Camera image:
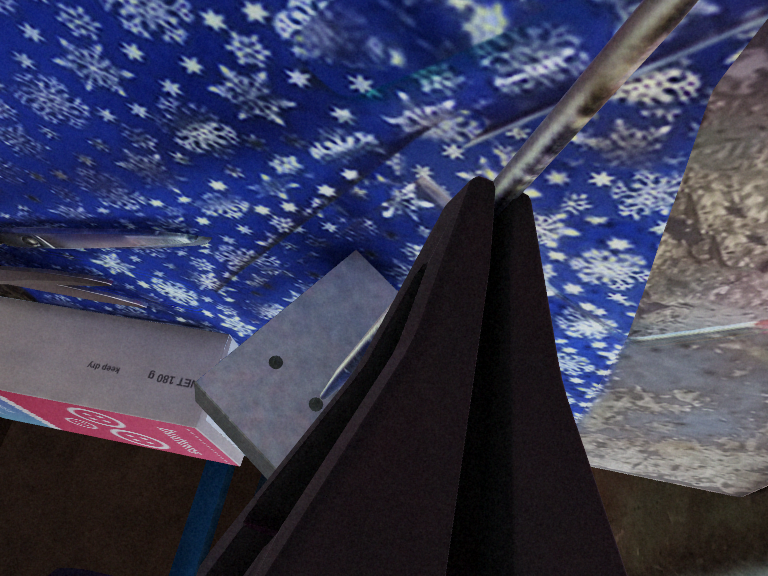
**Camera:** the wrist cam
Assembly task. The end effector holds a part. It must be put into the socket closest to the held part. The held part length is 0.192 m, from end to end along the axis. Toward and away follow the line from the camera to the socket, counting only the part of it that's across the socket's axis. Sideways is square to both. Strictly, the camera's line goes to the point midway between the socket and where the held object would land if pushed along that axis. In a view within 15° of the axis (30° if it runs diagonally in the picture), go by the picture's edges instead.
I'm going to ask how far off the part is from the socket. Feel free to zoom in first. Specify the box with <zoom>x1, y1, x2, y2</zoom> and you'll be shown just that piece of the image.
<zoom>290, 360, 390, 460</zoom>
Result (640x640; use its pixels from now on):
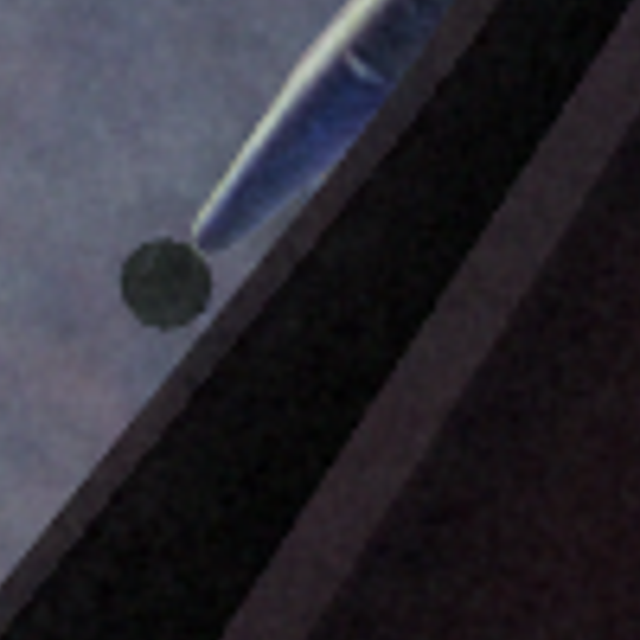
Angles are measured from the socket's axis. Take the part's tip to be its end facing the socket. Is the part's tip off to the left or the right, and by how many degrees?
The left, 3°
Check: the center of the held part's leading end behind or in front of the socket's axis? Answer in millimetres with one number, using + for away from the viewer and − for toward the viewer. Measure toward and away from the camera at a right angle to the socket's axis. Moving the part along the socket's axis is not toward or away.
-2.7
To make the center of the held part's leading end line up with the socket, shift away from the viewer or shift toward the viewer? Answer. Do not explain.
away
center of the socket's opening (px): (166, 283)
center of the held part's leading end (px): (209, 241)
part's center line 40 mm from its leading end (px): (398, 25)
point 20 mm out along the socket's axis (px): (222, 190)
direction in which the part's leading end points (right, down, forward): [-0.29, 0.38, 0.88]
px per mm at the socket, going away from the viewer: 17.5
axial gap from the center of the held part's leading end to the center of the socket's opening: 20.1 mm
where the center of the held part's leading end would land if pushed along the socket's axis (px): (154, 332)
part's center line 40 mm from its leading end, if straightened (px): (350, 9)
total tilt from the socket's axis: 3°
